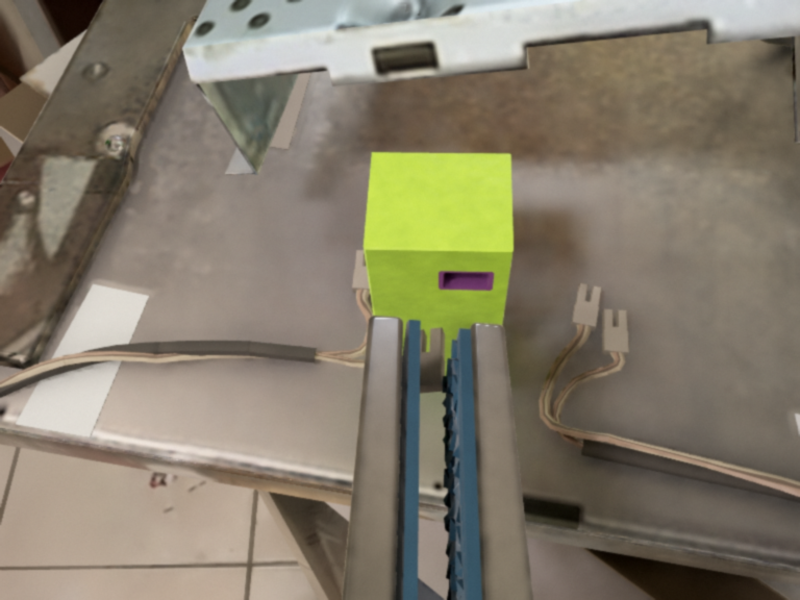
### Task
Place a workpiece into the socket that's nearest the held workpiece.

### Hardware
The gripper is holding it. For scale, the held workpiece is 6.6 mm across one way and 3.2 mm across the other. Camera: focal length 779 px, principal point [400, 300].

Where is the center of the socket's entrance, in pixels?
[465, 280]
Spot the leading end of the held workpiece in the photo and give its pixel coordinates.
[428, 332]
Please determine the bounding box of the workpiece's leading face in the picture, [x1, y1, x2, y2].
[411, 326, 445, 338]
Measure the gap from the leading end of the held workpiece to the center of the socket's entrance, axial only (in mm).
12.5 mm
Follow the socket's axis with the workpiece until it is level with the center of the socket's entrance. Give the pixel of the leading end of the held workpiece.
[430, 280]
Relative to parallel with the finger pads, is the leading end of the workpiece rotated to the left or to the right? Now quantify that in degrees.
Right, 1.4 degrees
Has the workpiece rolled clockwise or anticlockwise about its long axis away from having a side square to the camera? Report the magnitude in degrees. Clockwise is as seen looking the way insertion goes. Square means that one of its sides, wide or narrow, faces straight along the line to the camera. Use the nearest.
Anticlockwise, 15.9 degrees
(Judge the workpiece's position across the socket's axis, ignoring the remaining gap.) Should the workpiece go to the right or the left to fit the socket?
It should go to the right.
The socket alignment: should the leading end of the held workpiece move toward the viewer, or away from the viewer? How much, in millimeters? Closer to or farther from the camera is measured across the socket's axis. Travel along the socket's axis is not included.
Toward, 0.1 mm
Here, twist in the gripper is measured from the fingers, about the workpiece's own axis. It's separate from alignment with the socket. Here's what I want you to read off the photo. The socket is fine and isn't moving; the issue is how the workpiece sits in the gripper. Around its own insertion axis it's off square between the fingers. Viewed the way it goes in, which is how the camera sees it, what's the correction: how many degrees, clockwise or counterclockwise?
21.2 degrees clockwise
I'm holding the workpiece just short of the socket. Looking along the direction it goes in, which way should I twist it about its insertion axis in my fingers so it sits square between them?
Clockwise
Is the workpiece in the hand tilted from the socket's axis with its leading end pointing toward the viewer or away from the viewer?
Away
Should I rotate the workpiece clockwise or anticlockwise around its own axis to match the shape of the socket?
Clockwise
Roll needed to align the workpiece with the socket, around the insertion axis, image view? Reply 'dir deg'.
cw 14.1
